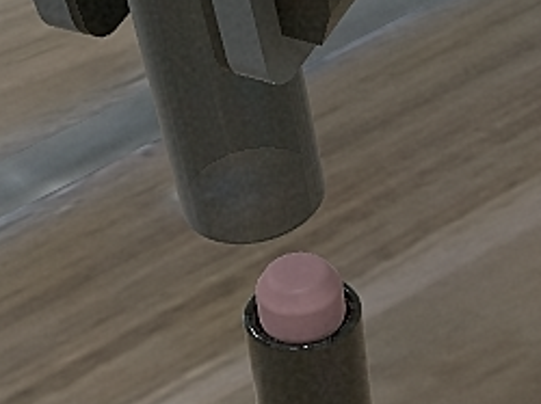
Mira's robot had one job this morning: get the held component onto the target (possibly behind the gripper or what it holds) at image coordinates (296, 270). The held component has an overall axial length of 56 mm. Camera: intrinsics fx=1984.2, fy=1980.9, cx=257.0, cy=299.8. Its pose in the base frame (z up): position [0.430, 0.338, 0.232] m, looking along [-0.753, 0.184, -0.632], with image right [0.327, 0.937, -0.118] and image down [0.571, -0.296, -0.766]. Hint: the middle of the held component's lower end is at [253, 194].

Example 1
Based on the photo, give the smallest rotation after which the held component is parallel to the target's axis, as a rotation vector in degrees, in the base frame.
[-4, -4, 0]
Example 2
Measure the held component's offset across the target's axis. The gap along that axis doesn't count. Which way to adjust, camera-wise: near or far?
Far.
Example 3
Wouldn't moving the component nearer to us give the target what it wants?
No
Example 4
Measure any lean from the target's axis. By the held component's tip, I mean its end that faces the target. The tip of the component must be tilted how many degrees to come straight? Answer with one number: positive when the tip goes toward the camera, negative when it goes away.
+4.6°
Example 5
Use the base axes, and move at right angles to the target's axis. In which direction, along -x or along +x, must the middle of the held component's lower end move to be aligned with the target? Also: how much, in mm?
0.2 mm +x
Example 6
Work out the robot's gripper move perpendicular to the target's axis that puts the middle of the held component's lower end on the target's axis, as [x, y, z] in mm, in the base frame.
[0.2, 4.2, 0.0]
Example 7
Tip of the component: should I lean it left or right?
Left.
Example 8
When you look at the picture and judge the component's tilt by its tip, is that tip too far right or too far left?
The tip is too far right.
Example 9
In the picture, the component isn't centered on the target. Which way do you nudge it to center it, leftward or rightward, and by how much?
Rightward, 4.1 mm
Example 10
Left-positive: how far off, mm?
4.1 mm
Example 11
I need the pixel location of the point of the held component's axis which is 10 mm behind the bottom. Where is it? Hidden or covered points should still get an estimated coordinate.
[239, 134]
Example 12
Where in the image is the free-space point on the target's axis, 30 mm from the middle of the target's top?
[270, 79]
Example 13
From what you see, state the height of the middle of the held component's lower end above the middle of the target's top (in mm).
13.8
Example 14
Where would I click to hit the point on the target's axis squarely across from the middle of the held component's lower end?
[284, 185]
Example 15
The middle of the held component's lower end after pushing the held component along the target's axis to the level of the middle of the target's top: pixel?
[265, 278]
